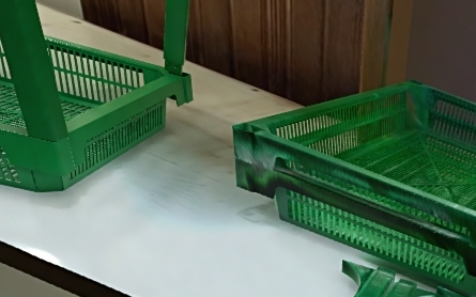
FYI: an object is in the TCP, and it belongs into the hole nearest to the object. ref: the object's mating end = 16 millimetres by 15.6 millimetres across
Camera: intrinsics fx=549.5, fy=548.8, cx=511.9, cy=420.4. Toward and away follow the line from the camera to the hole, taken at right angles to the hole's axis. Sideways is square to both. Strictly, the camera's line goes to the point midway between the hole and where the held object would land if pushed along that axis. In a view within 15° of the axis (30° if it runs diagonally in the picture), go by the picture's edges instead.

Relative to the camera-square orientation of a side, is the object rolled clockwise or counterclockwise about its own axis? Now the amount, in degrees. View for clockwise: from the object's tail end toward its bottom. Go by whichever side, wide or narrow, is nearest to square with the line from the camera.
Hard to tell from this view: somewhere between 8 degrees clockwise and 21 degrees counterclockwise. A closer look or another angle would help.
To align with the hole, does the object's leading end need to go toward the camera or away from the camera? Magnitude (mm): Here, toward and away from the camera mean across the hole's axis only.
Hard to tell from this view: somewhere between 4.0 mm toward and 13.0 mm away. I'd look again from closer, or from another side.
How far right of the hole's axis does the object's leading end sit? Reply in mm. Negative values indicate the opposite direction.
-4.9
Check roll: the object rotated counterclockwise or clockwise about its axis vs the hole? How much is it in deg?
Can't tell exactly from this view: somewhere between 6 degrees counterclockwise and 36 degrees counterclockwise. A closer look or another angle would help.
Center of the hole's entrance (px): (178,73)
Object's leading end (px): (173,70)
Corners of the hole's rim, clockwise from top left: (167,72), (174,69), (189,74), (183,77)
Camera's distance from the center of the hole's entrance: 80.7 cm
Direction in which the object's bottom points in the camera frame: [-0.43, 0.68, 0.59]
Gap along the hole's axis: 2.0 mm
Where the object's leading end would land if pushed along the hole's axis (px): (173,72)
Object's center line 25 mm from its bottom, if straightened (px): (170,44)
